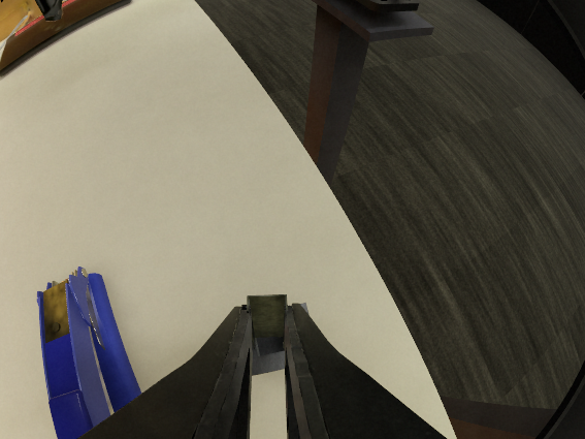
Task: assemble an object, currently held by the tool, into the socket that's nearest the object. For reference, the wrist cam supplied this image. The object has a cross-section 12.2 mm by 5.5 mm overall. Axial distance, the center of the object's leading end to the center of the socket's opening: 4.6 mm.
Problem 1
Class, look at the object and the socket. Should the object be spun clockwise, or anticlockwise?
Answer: anticlockwise

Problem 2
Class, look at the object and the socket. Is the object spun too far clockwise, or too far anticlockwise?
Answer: clockwise

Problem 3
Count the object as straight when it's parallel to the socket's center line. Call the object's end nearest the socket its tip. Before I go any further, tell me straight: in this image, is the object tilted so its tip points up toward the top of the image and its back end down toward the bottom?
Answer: No
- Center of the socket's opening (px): (274, 341)
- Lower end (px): (269, 342)
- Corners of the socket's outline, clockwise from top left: (253, 335), (290, 326), (295, 348), (258, 356)
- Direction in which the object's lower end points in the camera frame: [0.05, 0.64, 0.77]
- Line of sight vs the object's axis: 21°
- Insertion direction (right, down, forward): [0.05, 0.37, 0.93]
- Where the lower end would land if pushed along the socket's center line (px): (269, 343)
